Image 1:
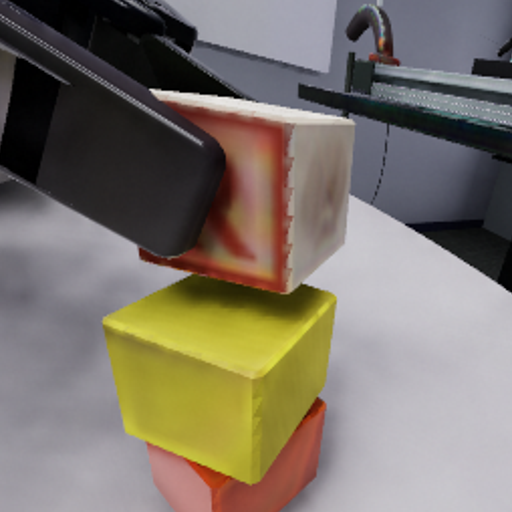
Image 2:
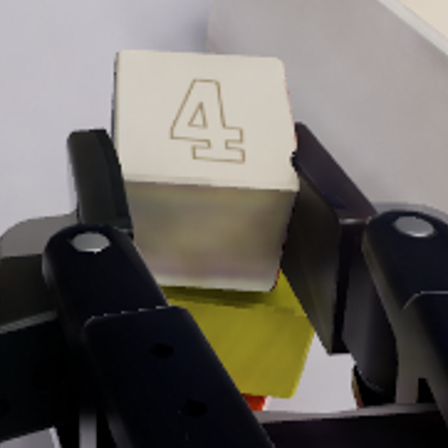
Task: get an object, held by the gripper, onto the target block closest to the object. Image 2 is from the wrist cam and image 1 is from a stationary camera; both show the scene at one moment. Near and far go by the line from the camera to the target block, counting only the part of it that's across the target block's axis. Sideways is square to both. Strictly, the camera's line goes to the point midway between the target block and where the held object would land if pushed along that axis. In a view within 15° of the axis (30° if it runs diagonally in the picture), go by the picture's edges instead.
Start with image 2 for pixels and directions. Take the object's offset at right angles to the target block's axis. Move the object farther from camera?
Yes

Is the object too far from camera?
No

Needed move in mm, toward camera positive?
-4.1 mm

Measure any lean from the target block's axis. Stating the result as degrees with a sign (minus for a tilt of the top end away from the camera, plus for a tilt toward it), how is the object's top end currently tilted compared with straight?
+3°

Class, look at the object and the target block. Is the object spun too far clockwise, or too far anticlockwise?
anticlockwise

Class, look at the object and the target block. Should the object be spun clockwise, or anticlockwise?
clockwise

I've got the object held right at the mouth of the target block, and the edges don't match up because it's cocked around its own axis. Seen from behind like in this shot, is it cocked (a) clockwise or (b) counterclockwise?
b

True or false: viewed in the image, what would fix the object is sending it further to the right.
True

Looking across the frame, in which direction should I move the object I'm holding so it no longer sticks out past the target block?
To the right.

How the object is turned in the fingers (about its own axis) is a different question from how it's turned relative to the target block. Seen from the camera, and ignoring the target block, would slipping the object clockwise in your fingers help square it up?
No

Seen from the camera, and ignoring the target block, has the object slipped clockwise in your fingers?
Yes

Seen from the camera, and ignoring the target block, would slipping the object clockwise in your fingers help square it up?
No
